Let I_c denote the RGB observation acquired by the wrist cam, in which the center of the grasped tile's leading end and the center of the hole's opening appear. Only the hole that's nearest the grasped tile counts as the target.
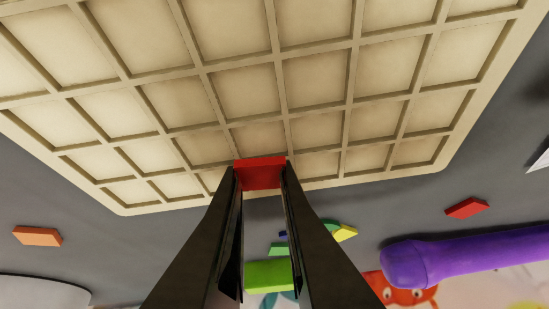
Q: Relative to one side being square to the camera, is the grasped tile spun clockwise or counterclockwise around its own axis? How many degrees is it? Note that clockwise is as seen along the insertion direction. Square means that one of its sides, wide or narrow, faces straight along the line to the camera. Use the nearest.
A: Counterclockwise, 5 degrees
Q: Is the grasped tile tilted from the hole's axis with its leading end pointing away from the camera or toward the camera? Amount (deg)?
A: Toward, 6 degrees
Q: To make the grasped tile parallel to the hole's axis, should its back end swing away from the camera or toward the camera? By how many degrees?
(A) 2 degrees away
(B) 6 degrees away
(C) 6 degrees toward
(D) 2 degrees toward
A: C
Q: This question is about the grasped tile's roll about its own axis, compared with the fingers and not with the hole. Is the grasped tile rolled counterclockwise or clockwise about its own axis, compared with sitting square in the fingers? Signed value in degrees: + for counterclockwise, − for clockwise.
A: 1
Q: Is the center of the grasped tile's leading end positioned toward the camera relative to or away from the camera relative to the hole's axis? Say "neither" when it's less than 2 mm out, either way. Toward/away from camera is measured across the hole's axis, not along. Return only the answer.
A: Away
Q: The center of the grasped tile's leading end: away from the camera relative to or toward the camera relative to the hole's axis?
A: Away
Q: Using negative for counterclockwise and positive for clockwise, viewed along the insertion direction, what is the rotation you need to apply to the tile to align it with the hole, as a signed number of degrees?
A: -4°
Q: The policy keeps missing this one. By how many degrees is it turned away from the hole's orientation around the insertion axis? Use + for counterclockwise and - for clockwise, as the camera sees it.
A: -4°
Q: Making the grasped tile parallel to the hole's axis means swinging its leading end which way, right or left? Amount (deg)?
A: Left, 1 degree
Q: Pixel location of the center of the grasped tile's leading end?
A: [262, 170]
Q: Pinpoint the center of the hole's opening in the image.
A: [260, 143]
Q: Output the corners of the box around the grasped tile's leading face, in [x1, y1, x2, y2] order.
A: [233, 155, 286, 183]
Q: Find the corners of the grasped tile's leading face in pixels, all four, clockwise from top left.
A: [233, 159], [285, 155], [286, 180], [242, 183]
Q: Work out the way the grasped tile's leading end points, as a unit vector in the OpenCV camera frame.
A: [-0.05, -0.82, 0.58]
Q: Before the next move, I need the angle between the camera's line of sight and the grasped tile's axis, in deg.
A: 59 degrees
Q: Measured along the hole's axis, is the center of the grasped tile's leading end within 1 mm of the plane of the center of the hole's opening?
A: No
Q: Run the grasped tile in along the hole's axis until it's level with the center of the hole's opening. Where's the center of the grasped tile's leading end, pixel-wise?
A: [261, 156]
